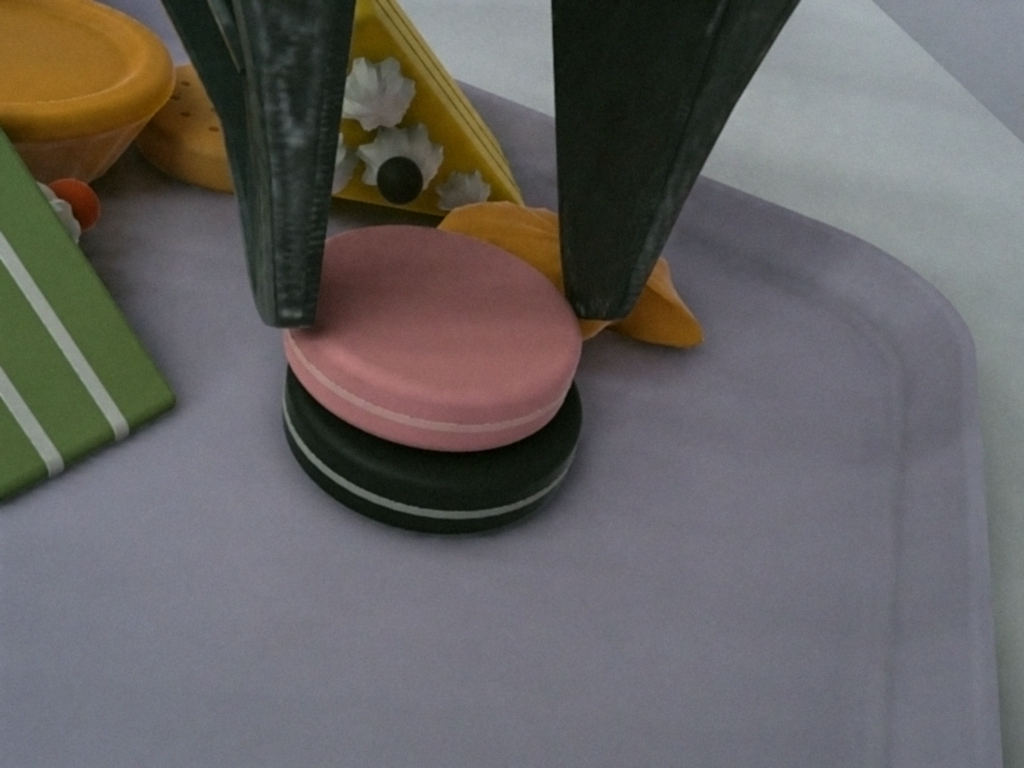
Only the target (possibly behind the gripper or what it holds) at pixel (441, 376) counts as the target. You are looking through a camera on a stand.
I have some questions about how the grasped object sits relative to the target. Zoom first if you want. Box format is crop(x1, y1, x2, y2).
crop(110, 100, 720, 710)
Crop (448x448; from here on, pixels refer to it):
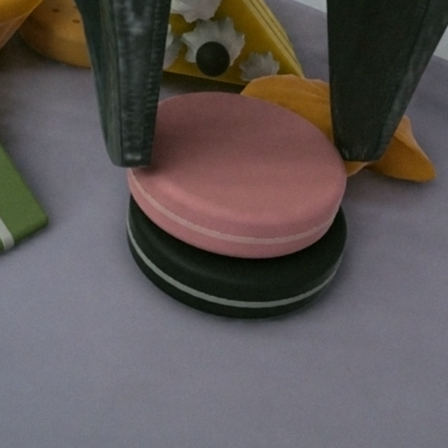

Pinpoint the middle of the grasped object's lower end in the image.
(233, 188)

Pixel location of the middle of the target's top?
(243, 202)

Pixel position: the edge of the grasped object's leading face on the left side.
(130, 162)

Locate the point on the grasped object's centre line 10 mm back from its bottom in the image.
(242, 150)

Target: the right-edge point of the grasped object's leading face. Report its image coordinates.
(333, 213)

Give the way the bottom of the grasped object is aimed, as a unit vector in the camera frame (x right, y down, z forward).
[-0.25, 0.76, 0.60]

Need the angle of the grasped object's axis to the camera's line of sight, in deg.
53

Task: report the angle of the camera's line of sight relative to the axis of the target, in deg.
51

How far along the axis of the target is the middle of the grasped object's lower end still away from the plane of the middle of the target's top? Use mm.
1.9 mm

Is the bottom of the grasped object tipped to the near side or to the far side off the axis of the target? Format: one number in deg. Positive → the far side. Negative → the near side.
-1

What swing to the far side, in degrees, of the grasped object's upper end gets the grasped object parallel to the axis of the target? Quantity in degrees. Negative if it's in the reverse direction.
-1

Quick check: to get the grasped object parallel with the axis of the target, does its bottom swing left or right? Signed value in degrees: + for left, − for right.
-1

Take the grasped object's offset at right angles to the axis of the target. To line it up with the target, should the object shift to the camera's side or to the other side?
the camera's side

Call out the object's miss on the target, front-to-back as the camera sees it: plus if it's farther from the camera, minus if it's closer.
+1.6 mm
